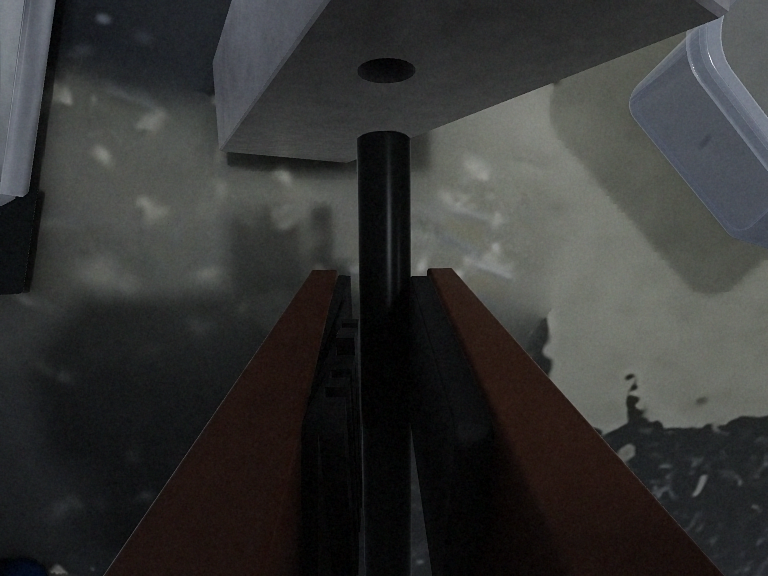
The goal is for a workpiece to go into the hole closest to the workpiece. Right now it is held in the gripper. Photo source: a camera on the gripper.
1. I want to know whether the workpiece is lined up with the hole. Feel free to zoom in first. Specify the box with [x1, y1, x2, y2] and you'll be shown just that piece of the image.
[180, 0, 600, 420]
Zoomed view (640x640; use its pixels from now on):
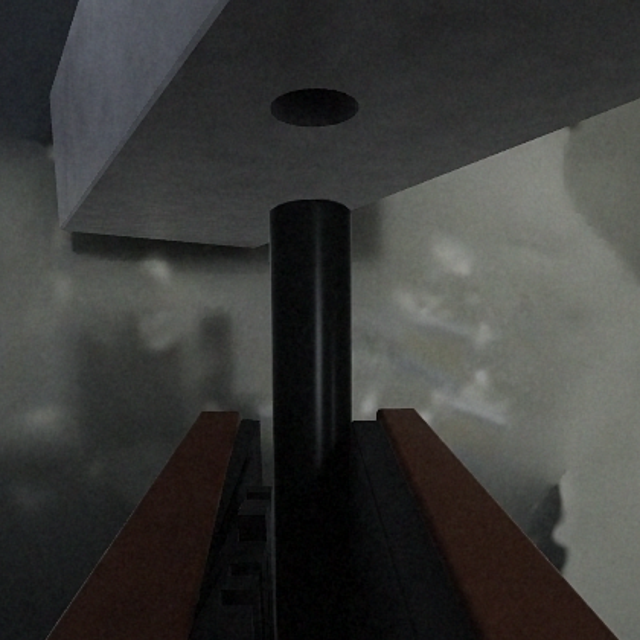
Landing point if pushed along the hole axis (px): x=308, y=85
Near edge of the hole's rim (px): x=314, y=88
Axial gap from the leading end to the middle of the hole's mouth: 1.24 cm
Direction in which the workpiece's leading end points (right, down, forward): [-0.01, -0.99, -0.12]
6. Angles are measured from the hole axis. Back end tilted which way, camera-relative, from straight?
Toward the camera.
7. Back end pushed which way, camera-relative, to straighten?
Away from the camera.
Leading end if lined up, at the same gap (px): x=315, y=221
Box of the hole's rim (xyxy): [269, 88, 358, 126]
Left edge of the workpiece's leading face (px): x=268, y=209
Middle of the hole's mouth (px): x=314, y=109
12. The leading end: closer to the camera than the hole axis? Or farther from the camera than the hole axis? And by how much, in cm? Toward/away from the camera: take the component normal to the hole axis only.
Closer, 0.59 cm
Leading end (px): x=310, y=209
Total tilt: 2 deg
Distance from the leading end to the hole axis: 0.59 cm
